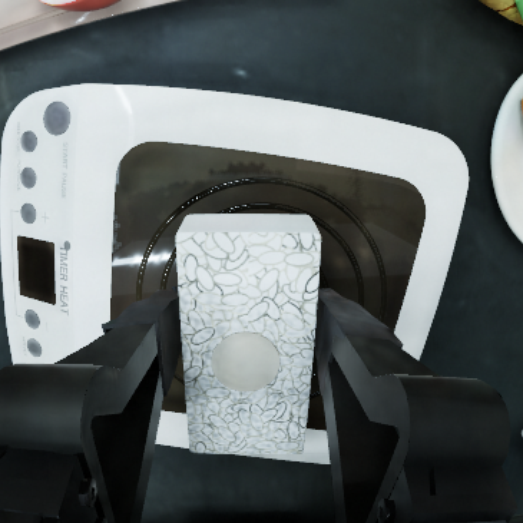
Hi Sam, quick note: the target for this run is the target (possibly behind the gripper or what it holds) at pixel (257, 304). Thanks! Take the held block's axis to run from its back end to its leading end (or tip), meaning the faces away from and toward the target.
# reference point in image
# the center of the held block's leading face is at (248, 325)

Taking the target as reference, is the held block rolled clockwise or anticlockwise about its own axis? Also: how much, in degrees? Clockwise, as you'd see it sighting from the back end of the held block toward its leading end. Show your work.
Across its leading end, its midline runs from (190, 324) to (305, 325)
Matched to the target, that would run from (190, 317) to (304, 332)
So it's rolled about 8° anticlockwise
Final answer: 8° anticlockwise
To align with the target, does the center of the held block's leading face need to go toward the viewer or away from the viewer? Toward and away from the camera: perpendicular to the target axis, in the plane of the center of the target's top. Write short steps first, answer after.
Leading end at (248, 325), target at (257, 304)
Gap along the axis ≈ 31.6 mm
Pushed straight on, it lands at (248, 288)
Its miss has a component of 16.7 px toward the viewer
Scale that way ≈ 2.45 px/mm
Offset = 16.7 / 2.45 = 6.8 mm
Final answer: Away
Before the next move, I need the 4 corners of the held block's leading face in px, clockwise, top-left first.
(184, 214), (311, 214), (298, 416), (195, 415)
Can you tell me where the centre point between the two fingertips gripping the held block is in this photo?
(247, 309)
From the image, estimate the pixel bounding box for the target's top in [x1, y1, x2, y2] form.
[79, 82, 481, 470]
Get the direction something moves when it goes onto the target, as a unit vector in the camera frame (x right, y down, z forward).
[0.06, -0.47, 0.88]
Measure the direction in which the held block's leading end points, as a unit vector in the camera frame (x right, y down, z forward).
[0.06, -0.47, 0.88]
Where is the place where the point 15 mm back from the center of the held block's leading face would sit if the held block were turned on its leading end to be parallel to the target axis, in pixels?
(247, 348)
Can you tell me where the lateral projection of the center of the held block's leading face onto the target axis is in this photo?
(258, 344)
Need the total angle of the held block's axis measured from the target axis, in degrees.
0
